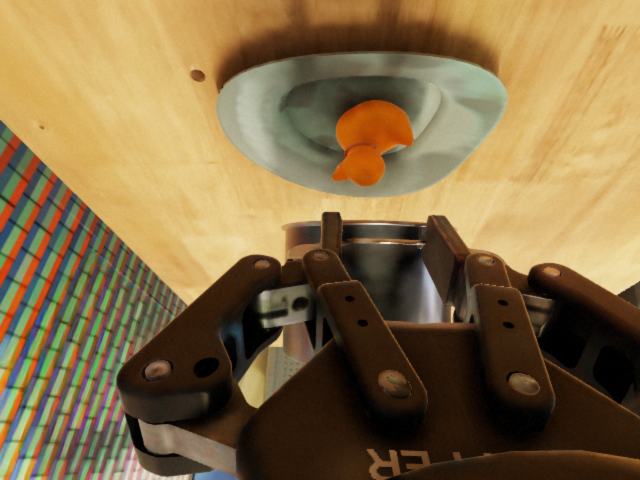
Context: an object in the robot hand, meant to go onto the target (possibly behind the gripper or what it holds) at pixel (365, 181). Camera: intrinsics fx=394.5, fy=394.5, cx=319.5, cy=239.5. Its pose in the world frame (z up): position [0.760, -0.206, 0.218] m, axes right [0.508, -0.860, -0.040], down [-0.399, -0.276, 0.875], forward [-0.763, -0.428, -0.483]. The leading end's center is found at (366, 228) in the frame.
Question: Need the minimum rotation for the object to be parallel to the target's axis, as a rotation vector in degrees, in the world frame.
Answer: [-14, 22, 0]
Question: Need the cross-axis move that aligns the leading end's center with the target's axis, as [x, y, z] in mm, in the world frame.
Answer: [0.2, 0.3, 0.0]
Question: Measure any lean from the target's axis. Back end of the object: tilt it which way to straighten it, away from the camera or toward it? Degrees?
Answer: Toward the camera, 25.8°
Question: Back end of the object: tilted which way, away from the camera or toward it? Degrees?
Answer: Away from the camera, 25.8°
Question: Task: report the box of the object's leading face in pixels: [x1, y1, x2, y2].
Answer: [281, 218, 457, 234]
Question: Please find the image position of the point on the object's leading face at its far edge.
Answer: (368, 234)
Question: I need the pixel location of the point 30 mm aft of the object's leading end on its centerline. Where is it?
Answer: (366, 281)
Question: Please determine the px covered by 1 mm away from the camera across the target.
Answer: 1.0
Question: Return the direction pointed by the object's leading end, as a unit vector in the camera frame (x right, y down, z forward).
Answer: [0.02, -1.00, 0.05]
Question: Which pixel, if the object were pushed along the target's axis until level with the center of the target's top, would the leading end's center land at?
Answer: (366, 181)
